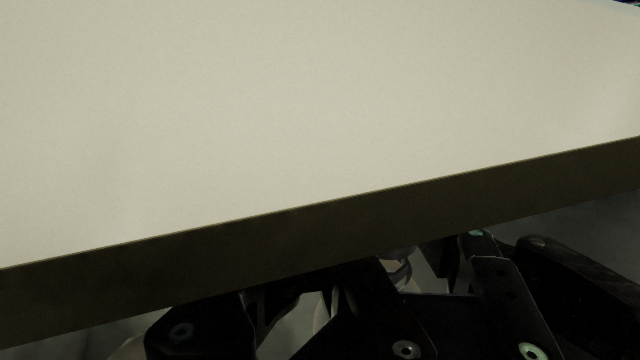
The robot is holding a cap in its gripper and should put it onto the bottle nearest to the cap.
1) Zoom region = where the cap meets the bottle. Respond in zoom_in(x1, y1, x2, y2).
zoom_in(320, 190, 420, 290)
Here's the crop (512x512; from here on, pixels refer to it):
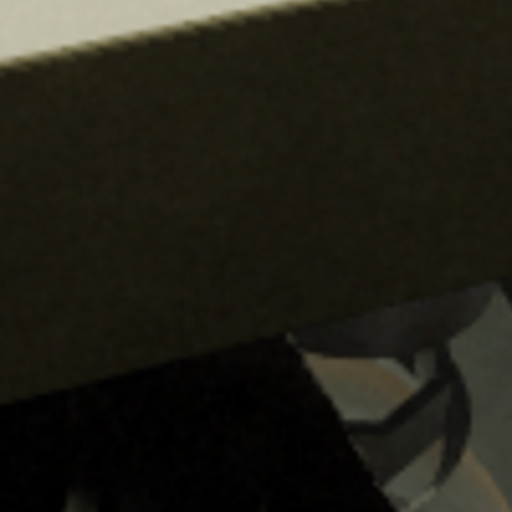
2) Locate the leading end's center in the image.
(337, 244)
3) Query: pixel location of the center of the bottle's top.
(326, 335)
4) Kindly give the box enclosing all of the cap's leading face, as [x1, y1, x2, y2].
[178, 142, 498, 361]
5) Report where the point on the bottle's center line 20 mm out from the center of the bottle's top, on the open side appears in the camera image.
(353, 172)
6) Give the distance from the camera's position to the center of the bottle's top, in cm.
16.7 cm
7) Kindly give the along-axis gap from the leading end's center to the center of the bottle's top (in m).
0.0060 m
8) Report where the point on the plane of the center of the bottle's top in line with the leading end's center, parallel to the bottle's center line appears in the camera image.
(329, 290)
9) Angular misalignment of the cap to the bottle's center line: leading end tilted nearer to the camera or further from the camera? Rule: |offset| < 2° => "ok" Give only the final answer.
Nearer
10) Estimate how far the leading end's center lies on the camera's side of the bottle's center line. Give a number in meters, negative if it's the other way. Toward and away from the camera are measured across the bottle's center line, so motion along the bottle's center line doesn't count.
-0.0052
